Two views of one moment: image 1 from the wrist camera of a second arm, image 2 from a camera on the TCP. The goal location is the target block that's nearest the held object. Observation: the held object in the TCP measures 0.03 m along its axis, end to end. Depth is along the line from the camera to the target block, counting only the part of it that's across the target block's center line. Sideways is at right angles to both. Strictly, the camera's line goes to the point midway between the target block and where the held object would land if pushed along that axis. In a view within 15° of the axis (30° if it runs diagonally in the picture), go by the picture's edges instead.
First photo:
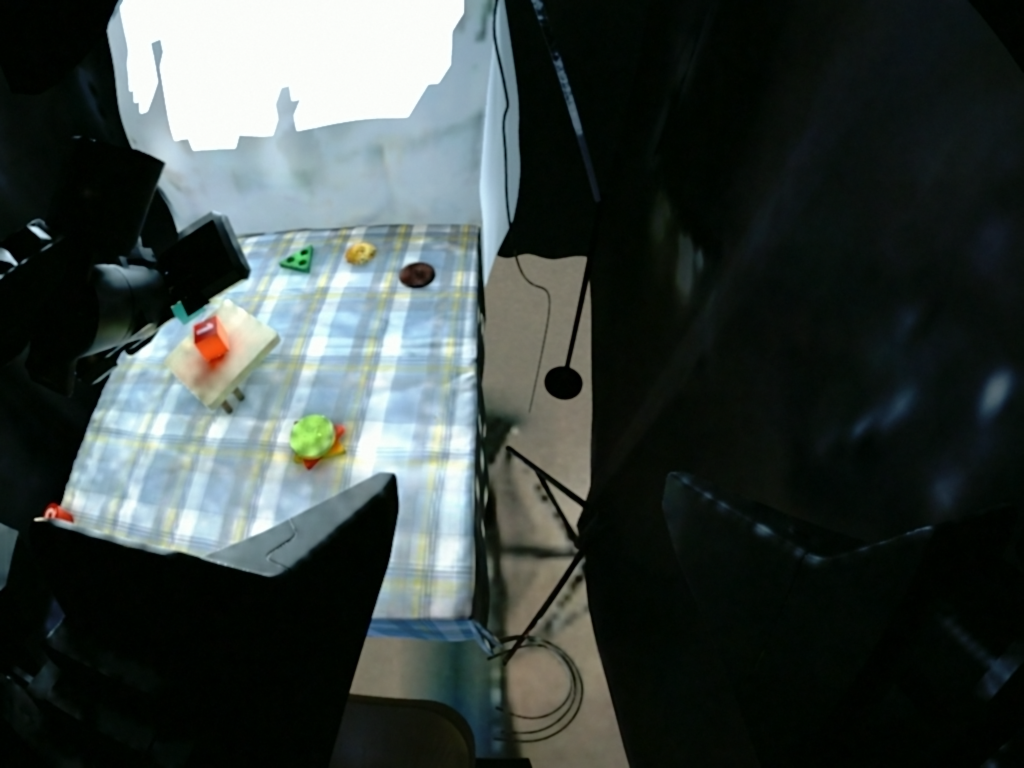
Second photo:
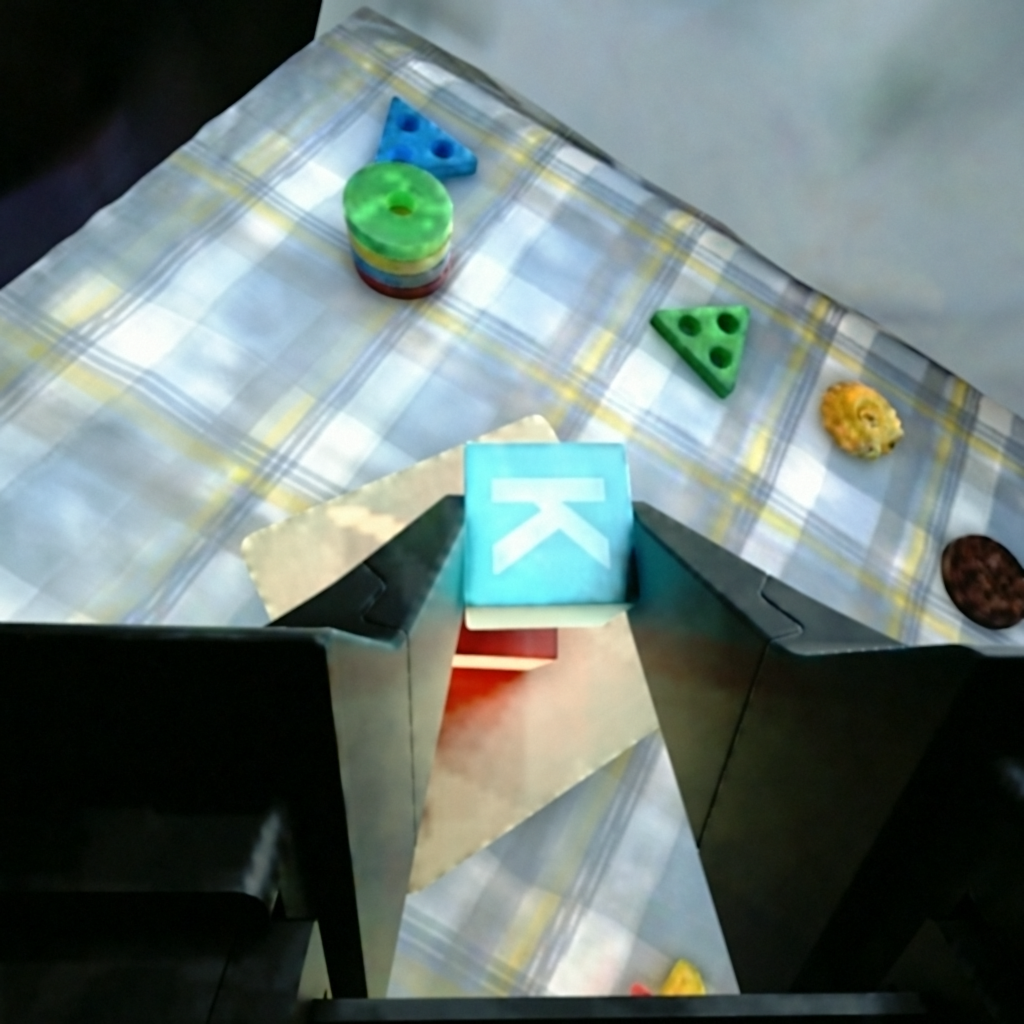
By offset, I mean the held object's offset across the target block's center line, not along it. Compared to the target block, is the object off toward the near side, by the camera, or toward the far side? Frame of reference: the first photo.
Toward the far side, 3.0 mm.
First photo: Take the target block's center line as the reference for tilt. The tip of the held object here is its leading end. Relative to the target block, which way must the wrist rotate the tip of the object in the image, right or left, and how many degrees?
Left, 9 degrees
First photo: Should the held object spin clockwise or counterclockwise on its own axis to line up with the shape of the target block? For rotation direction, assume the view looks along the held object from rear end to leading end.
clockwise
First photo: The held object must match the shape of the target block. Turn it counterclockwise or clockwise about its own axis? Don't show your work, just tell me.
clockwise
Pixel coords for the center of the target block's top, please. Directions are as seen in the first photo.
(204, 329)
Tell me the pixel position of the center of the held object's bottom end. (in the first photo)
(194, 308)
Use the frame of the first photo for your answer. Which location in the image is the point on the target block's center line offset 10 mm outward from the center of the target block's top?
(200, 322)
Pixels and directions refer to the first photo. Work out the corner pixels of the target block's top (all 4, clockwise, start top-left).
(192, 325), (216, 314), (217, 333), (193, 344)
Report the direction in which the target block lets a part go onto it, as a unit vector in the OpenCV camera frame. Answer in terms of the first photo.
[-0.04, 0.56, 0.83]
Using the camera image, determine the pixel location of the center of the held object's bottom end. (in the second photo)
(533, 560)
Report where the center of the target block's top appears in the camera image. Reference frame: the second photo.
(503, 599)
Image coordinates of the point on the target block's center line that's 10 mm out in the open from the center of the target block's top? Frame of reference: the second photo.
(512, 591)
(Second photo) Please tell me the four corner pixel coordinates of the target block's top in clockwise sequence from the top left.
(449, 539), (559, 548), (559, 660), (442, 655)
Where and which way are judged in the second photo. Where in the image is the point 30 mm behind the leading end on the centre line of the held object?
(549, 520)
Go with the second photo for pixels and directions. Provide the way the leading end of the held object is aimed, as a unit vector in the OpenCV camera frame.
[-0.06, 0.31, 0.95]
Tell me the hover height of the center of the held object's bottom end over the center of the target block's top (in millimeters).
27.2 mm
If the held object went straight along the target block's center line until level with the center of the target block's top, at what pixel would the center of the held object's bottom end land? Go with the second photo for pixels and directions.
(507, 586)
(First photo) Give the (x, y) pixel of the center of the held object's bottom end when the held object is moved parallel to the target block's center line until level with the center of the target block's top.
(205, 326)
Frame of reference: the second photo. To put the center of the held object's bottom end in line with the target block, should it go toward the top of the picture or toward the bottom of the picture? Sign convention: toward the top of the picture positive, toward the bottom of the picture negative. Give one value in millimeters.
-3.4
